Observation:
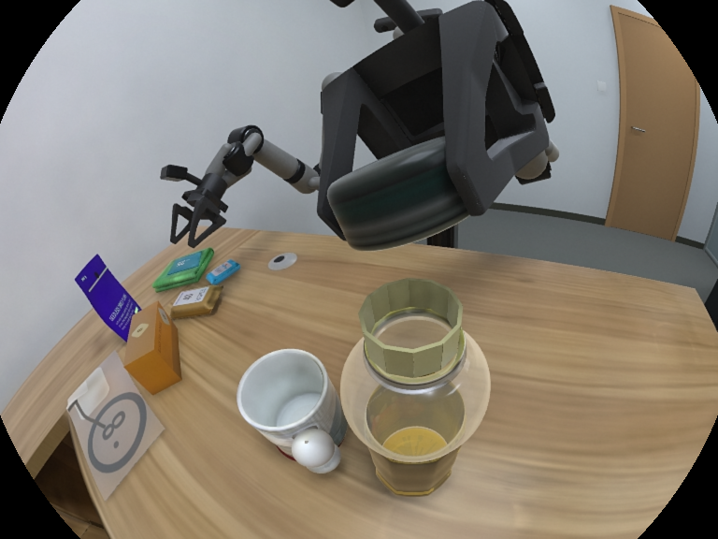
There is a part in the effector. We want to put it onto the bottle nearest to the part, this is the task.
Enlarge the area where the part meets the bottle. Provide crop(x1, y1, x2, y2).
crop(300, 60, 640, 400)
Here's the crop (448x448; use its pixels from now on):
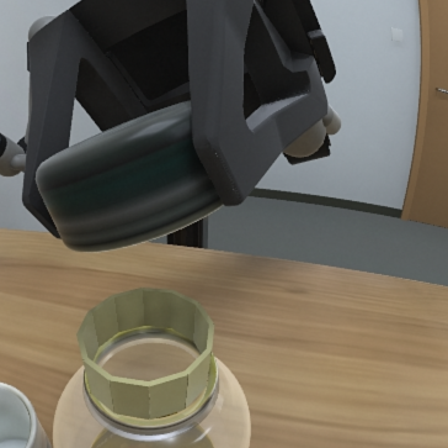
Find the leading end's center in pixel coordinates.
[151, 204]
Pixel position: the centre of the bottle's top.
[145, 330]
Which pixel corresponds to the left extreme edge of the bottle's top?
[77, 332]
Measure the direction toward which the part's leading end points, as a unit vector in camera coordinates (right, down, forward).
[0.41, 0.84, 0.36]
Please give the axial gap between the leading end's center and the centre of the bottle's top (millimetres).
31.6 mm
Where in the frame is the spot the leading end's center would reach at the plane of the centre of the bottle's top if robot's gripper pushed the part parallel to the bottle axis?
[158, 314]
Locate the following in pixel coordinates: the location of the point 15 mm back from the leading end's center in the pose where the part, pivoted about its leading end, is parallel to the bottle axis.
[145, 138]
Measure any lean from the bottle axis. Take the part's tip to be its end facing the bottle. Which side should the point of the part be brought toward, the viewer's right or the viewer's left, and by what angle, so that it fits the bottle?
The viewer's left, 16°
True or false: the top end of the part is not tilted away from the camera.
False
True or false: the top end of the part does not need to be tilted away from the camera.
True
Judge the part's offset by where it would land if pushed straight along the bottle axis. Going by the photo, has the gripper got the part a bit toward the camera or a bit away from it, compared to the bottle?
A bit away from the camera, 5.7 mm.
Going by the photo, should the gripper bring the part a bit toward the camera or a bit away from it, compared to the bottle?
A bit toward the camera, 5.7 mm.
